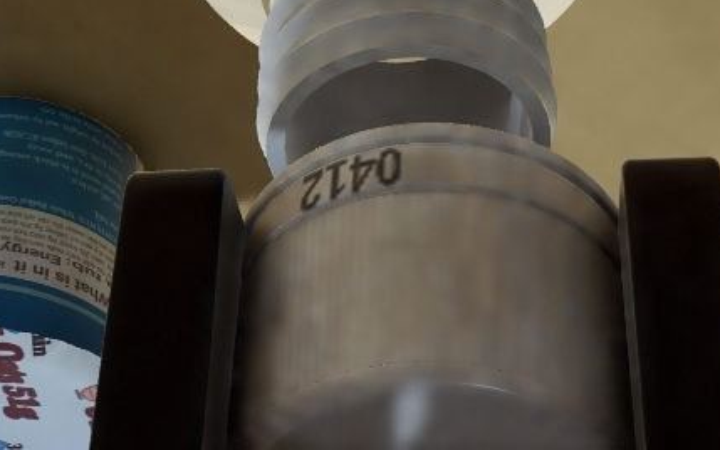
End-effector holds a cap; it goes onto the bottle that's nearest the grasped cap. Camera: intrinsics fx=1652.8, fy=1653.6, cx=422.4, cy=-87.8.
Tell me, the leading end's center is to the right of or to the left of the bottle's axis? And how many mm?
Right, 1.5 mm
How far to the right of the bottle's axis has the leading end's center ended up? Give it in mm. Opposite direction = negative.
1.5
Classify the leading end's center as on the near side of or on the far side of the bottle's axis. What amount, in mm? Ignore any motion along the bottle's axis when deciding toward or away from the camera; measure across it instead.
Far side, 0.1 mm
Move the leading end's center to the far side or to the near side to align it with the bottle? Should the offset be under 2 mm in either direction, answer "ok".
ok
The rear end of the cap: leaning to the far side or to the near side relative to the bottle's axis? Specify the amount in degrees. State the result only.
Near side, 5 deg
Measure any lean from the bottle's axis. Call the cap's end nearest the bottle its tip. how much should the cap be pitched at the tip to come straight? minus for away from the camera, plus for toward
+5°
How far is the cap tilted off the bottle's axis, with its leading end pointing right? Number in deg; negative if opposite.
4
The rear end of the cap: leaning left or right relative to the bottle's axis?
Left
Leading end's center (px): [434, 268]
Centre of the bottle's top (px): [409, 146]
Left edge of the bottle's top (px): [264, 156]
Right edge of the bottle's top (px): [553, 136]
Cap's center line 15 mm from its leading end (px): [432, 420]
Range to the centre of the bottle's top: 14.6 cm
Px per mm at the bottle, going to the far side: 7.8
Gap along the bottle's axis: 13.3 mm
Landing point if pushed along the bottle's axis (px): [426, 146]
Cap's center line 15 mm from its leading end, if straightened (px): [446, 430]
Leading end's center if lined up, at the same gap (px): [416, 268]
